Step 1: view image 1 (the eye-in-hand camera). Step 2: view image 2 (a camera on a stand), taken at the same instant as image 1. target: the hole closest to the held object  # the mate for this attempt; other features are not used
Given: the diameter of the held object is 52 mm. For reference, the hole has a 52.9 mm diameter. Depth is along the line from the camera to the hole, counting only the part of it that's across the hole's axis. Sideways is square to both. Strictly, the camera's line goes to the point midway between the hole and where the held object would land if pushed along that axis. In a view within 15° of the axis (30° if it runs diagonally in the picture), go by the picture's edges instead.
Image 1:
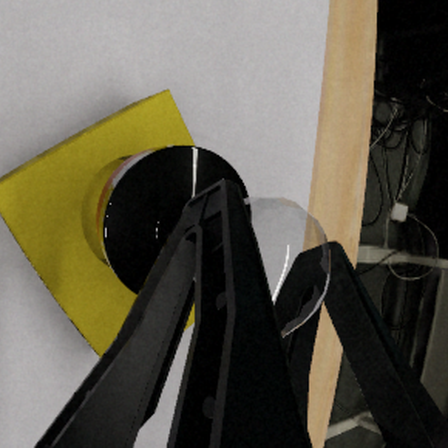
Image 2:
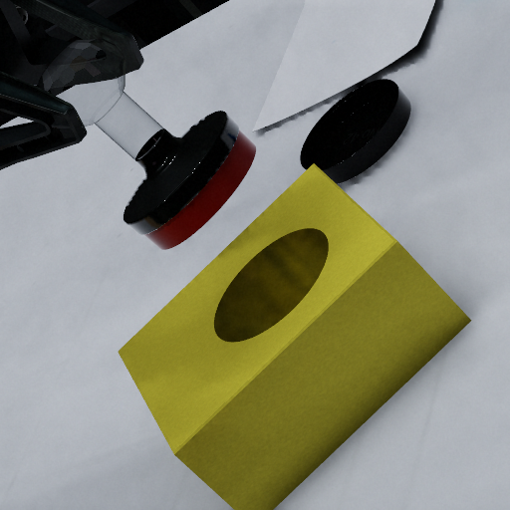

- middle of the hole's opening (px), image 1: [138, 214]
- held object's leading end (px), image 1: [164, 217]
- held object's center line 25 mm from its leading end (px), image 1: [196, 235]
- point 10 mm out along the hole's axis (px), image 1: [147, 216]
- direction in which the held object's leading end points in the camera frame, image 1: [-0.58, -0.07, 0.81]
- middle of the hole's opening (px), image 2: [270, 284]
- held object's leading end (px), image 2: [206, 196]
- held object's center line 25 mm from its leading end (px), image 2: [155, 149]
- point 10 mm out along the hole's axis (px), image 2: [252, 266]
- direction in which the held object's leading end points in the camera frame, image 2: [0.71, 0.64, 0.29]
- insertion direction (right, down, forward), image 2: [0.64, 0.65, 0.42]
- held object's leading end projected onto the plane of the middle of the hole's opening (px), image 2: [278, 268]
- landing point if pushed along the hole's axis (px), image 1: [123, 209]
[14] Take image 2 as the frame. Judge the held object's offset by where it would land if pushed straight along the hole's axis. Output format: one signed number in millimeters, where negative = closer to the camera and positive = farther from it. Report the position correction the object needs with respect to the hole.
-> -5
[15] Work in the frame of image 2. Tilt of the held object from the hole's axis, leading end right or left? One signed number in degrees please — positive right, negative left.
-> 3
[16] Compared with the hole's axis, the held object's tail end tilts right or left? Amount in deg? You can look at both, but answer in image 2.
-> 3° left
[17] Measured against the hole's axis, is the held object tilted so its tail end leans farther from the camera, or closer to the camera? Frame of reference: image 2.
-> farther
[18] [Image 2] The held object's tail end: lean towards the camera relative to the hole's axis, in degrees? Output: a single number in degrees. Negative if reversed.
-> -8
